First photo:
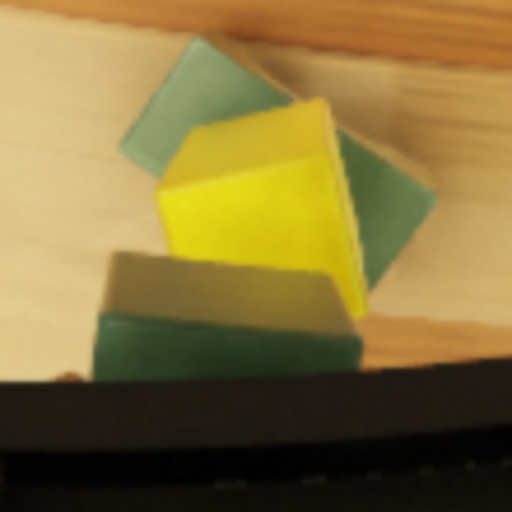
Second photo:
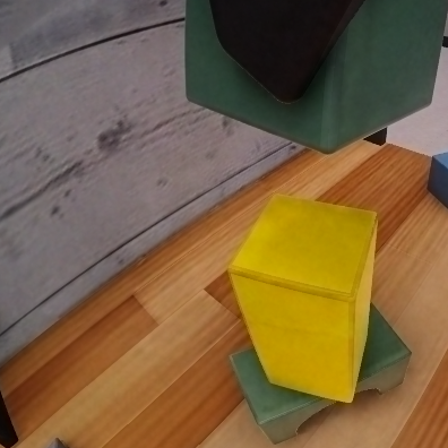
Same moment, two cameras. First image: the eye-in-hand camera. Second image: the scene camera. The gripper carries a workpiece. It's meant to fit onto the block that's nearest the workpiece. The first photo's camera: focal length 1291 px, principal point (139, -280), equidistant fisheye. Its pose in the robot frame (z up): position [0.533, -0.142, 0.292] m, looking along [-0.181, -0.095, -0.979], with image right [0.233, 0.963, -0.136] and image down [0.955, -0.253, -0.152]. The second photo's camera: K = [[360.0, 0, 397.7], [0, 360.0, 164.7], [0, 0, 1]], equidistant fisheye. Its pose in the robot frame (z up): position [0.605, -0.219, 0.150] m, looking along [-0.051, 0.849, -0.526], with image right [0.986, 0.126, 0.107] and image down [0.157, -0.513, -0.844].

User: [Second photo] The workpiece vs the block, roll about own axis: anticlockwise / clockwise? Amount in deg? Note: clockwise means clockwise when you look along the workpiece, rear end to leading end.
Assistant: clockwise, 21°

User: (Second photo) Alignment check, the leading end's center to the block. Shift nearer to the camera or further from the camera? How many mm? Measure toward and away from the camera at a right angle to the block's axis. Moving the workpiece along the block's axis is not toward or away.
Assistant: further, 7.4 mm

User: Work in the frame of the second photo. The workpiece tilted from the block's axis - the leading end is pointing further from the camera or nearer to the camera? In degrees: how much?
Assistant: nearer, 6°

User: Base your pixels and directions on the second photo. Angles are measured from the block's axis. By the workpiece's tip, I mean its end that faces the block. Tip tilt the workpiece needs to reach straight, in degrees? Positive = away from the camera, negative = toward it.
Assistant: +6°

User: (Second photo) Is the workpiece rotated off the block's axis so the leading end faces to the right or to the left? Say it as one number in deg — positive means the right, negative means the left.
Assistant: -4

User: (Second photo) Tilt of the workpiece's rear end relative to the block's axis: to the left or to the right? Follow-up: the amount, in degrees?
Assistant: right, 4°
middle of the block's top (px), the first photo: (260, 254)
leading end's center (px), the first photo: (208, 362)
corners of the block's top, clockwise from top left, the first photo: (151, 189), (329, 148), (369, 317), (192, 355)
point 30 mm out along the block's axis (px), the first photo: (250, 310)
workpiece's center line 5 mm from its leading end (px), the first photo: (209, 375)
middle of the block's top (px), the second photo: (307, 237)
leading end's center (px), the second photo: (312, 103)
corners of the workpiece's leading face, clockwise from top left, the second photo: (183, 102), (304, 74), (432, 107), (328, 161)
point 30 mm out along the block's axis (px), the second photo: (301, 116)
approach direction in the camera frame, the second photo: [-0.11, 0.84, 0.53]
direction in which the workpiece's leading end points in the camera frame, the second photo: [-0.14, 0.89, 0.43]
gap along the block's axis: 35.7 mm
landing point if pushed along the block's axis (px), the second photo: (317, 261)
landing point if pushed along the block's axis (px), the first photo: (227, 288)

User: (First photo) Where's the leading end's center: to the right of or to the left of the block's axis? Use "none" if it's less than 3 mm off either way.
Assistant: left

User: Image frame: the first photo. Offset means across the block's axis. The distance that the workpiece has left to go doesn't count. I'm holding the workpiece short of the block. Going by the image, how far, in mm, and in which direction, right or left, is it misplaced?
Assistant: 3.9 mm, left

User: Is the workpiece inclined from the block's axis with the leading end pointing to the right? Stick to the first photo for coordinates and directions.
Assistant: no
